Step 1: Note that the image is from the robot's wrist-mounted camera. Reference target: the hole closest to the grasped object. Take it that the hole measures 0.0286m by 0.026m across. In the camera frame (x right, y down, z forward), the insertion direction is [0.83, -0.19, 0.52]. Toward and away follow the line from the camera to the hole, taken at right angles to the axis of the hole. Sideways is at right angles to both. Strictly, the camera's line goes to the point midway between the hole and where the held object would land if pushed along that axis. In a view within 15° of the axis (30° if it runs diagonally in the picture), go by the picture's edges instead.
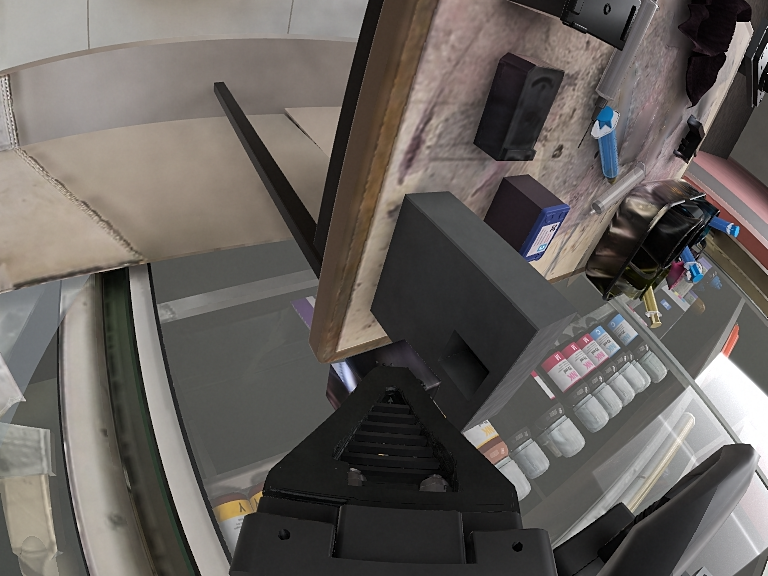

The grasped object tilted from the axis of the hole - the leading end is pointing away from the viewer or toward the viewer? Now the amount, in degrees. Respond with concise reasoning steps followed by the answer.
If it were straight, the grasped object would be seen about 58° from end-on
It's seen about 57° from end-on
Its back end leans 58 - 57 = 1° toward the viewer, so its leading end points away from the viewer
Final answer: 1 deg away
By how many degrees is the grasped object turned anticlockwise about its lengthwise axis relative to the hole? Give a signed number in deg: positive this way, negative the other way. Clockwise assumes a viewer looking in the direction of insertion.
5
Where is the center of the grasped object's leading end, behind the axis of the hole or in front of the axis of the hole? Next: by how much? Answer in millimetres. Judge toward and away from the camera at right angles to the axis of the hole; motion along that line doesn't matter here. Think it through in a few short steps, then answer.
Leading end at x=415, y=377, hole at x=461, y=366
Gap along the axis ≈ 29.7 mm
Pushed straight in, it lands at x=463, y=358
Its miss has a component of 4.2 px toward the viewer
Scale that way ≈ 1.25 px/mm
Offset = 4.2 / 1.25 = 3.4 mm
Final answer: 3.4 mm in front
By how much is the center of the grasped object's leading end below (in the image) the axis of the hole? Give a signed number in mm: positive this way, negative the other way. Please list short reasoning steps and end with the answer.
Leading end at x=415, y=377, hole at x=461, y=366
Gap along the axis ≈ 29.7 mm
Pushed straight in, it lands at x=463, y=358
Its miss has a component of 6.8 px toward the top of the picture
Scale that way ≈ 1.99 px/mm
Offset = 6.8 / 1.99 = 3.4 mm
Final answer: -3.4
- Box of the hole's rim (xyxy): [437, 329, 489, 401]
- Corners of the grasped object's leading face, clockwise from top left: x=404, y=338, x=442, y=381, x=426, y=415, x=393, y=373
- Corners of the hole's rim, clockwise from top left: x=454, y=329, x=489, y=372, x=468, y=401, x=437, y=360
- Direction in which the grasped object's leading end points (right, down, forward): [0.82, -0.19, 0.54]
